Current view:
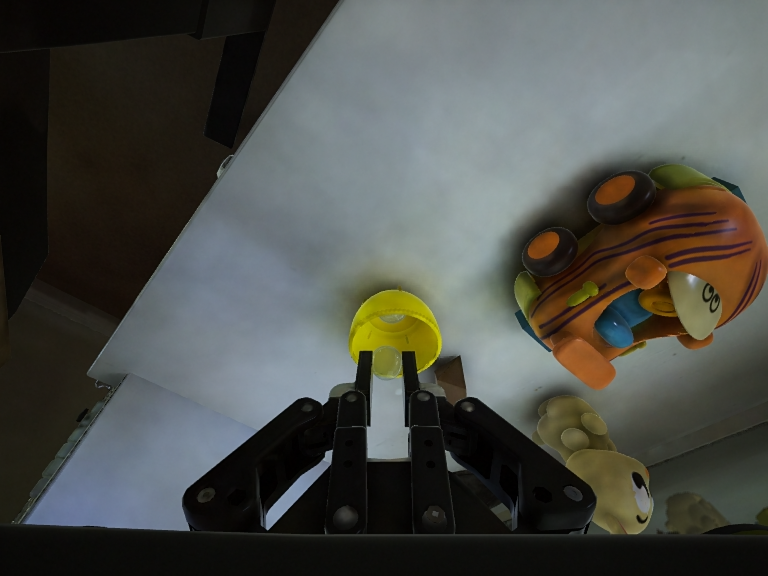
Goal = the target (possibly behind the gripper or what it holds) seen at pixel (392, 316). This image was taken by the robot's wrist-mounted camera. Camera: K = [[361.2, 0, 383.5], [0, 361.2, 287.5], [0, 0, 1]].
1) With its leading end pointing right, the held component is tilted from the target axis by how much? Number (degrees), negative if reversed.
-1
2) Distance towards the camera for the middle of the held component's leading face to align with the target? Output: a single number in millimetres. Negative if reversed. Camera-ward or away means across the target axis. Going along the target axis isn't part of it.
-2.0
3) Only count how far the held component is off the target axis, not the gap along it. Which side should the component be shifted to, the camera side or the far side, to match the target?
The far side, 2.0 mm.
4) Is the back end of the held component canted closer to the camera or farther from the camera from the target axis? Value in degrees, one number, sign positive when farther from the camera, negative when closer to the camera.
-26
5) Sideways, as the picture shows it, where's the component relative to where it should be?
Too far left
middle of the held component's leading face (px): x=386, y=361
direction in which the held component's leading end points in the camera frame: [-0.01, -0.17, 0.99]
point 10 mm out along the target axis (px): x=392, y=326
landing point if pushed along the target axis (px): x=384, y=314
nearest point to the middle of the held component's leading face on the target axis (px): x=394, y=363
